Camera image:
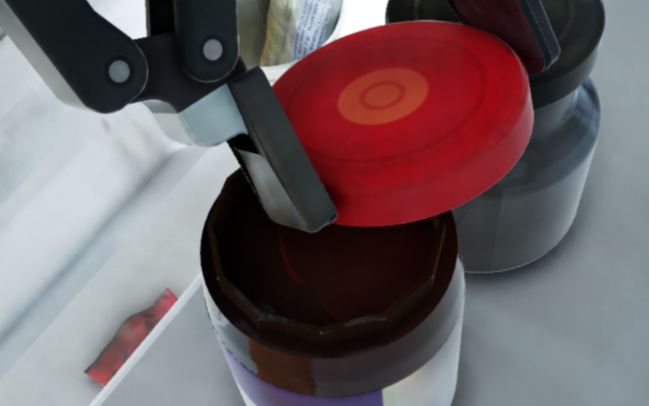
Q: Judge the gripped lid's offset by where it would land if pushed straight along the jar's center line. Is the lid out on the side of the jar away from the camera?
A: Yes
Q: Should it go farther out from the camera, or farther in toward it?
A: Farther in toward the camera, 17.0 mm.
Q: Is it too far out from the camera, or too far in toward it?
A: Too far out from the camera, 17.0 mm.
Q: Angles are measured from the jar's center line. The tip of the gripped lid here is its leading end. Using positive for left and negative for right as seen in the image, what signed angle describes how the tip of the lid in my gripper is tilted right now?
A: -9.4°
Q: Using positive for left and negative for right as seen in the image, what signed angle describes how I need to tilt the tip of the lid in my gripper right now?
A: 9.4°
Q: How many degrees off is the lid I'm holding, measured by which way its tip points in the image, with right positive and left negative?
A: 9.4°
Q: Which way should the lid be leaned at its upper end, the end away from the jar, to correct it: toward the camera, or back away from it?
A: Toward the camera
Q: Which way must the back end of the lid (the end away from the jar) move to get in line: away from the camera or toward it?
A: Toward it
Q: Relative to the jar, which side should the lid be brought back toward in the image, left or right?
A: Left
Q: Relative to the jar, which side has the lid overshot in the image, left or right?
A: Right
